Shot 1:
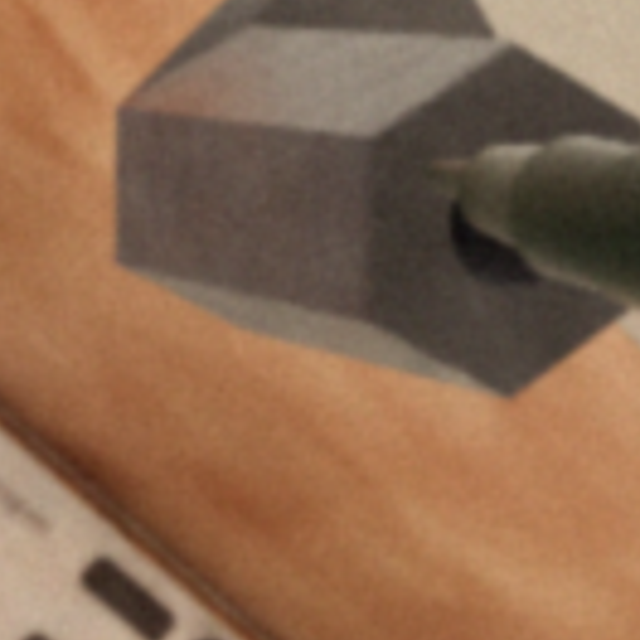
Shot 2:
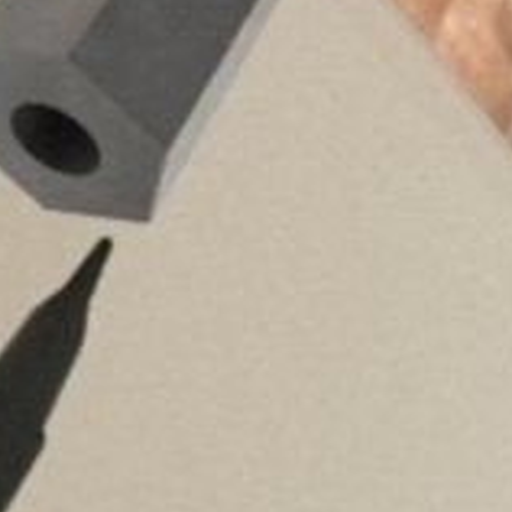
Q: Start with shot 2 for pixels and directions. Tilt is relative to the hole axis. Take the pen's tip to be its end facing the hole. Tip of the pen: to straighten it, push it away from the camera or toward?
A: Toward
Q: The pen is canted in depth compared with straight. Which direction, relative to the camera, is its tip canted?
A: Away from the camera
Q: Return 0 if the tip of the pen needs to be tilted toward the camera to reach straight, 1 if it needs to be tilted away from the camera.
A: 0
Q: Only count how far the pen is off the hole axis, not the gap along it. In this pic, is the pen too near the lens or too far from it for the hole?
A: Too far
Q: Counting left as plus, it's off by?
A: -9.7 mm
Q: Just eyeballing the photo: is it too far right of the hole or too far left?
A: It's too far right.
